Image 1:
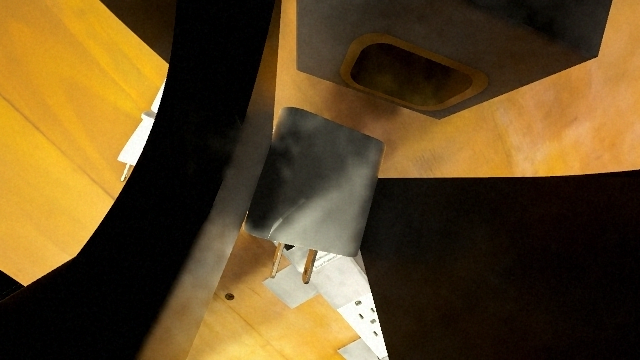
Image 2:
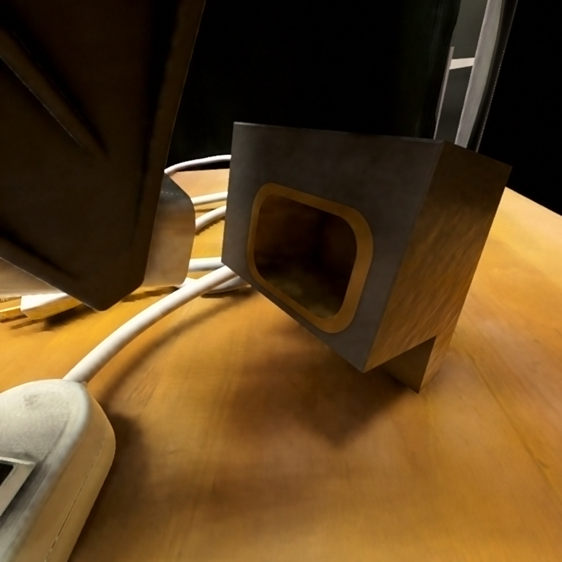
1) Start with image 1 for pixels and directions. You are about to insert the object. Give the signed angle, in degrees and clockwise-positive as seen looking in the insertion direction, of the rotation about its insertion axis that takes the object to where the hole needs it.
-8.0°

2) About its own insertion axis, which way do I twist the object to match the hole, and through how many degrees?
Counterclockwise, through 8.0 degrees.

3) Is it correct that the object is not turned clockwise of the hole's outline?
No

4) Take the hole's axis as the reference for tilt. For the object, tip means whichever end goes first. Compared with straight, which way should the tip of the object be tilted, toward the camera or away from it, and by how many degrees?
Toward the camera, 3.9°

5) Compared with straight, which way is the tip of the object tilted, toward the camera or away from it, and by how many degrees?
Away from the camera, 3.9°

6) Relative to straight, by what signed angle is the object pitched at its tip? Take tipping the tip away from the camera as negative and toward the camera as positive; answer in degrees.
-3.9°

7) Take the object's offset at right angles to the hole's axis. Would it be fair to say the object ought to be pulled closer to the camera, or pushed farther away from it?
pushed

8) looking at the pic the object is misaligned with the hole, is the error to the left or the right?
to the left
